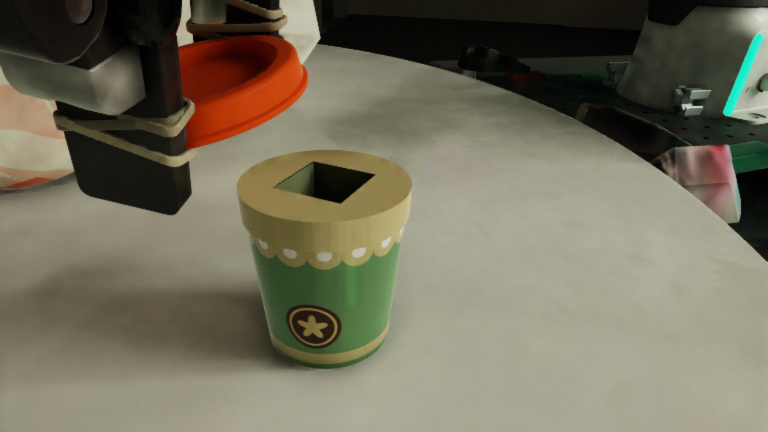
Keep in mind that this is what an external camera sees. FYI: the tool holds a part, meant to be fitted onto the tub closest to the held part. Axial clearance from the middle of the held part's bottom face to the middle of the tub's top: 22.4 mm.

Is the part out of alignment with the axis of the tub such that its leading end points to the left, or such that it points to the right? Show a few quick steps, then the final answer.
Leading end at (202,100)
10 mm back along its center line: (187,60)
If it were straight, that would be at (196,57)
The difference has a component of 9.2 px to the left
At about 4.58 px/mm, that's 9.2 / 4.58 = 2.0 mm
Its top leans asin(2.0 / 10) = 12° that way, so its leading end points to the right
Answer: Right
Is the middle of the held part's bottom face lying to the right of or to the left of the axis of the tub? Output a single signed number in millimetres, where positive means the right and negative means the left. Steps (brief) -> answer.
Leading end at (202,100), tub at (325,180)
Gap along the axis ≈ 22.4 mm
Pushed straight on, it lands at (214,185)
Its miss has a component of 111.3 px to the left
Scale that way ≈ 3.87 px/mm
Offset = 111.3 / 3.87 = 28.8 mm
Answer: -28.8
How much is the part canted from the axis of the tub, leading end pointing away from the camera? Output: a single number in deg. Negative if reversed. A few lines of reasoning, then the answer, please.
Leading end at (202,100)
10 mm back along its center line: (187,60)
If it were straight, that would be at (196,57)
The difference has a component of 1.0 px nearer to the camera
At about 0.99 px/mm, that's 1.0 / 0.99 = 1.0 mm
Its top leans asin(1.0 / 10) = 6° that way, so its leading end points further from the camera
Answer: 6
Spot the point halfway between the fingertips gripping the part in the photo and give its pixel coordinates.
(197,145)
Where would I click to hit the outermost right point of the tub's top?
(409,175)
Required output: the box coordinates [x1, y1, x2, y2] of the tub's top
[236, 149, 412, 222]
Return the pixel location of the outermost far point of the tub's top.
(316,149)
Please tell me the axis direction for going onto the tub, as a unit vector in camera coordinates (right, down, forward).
[-0.03, 0.88, 0.47]
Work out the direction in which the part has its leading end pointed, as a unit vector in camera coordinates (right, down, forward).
[0.15, 0.80, 0.58]
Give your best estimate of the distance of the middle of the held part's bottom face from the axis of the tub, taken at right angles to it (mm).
28.8 mm
